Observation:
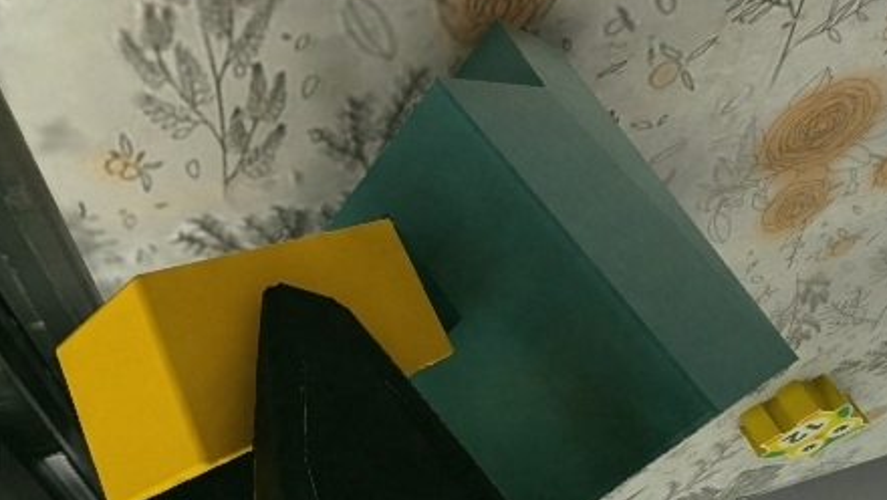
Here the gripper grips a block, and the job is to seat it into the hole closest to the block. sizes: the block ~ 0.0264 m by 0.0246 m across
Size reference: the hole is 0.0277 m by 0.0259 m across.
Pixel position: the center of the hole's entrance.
[384, 307]

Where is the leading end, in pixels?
[373, 312]

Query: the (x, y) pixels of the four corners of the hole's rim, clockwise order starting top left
[386, 212], [462, 318], [382, 401], [319, 298]

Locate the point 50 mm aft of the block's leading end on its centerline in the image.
[121, 400]

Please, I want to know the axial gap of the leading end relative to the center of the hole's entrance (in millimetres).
13 mm

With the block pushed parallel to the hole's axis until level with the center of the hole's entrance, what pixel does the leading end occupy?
[421, 301]

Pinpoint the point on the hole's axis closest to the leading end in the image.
[336, 318]

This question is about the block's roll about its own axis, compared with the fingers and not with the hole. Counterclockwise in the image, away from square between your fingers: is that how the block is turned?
No

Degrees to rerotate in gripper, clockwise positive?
-3°

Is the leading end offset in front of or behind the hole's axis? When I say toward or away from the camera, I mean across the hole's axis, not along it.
in front

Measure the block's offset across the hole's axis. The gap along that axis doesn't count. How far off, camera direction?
10 mm too close to the camera.

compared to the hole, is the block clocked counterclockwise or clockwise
clockwise

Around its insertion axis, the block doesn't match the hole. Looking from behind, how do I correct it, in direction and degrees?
Counter-clockwise by 15°

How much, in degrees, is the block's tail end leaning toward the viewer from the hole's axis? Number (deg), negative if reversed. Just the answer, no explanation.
1

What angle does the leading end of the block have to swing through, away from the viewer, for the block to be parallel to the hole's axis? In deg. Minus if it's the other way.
-1

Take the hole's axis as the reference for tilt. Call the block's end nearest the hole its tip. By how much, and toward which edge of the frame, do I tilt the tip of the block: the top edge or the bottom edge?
4° toward the bottom edge
